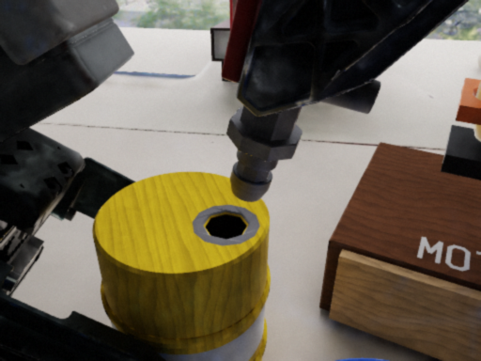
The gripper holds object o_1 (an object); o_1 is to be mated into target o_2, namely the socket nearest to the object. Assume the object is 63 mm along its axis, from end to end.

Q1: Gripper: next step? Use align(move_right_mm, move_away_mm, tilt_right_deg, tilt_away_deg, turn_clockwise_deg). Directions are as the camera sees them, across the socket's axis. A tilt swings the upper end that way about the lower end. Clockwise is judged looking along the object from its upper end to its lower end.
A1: align(-6.5, 6.0, -12, 6, 0)
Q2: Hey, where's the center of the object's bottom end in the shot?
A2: (246, 192)
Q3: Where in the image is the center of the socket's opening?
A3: (226, 223)
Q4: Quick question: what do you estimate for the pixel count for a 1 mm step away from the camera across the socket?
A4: 1.8
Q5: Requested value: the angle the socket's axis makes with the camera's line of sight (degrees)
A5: 53°
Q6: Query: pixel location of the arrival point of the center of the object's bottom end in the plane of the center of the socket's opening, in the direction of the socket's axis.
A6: (245, 235)
